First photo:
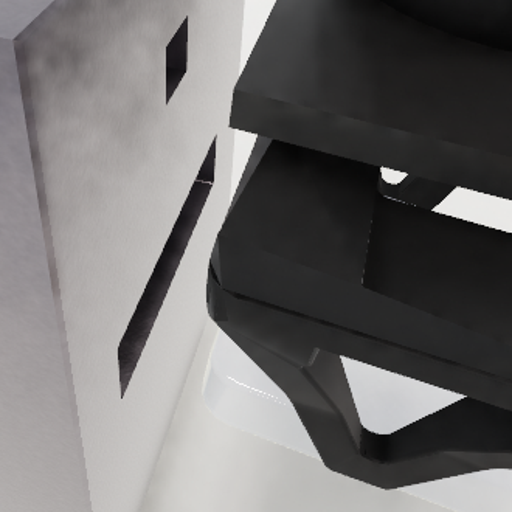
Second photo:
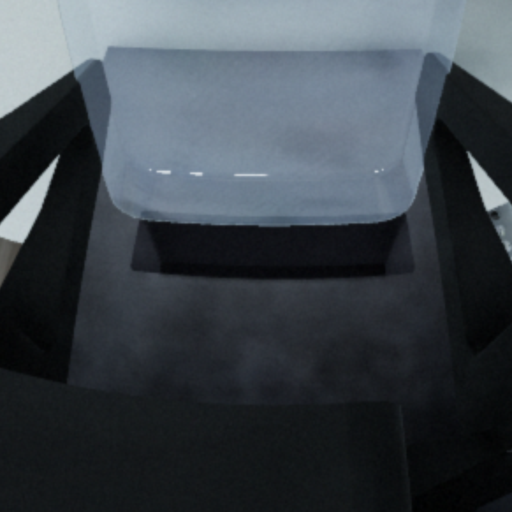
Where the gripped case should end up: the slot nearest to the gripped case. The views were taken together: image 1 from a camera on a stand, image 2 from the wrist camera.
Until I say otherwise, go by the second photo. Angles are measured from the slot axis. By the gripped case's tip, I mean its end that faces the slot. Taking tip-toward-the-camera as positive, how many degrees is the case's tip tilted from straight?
6 degrees
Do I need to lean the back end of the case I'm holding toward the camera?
Yes.
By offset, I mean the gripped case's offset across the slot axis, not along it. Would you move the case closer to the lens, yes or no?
Yes
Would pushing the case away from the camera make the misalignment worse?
Yes
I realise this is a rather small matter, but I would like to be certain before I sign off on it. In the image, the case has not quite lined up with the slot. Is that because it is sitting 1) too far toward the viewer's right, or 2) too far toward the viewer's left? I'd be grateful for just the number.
2
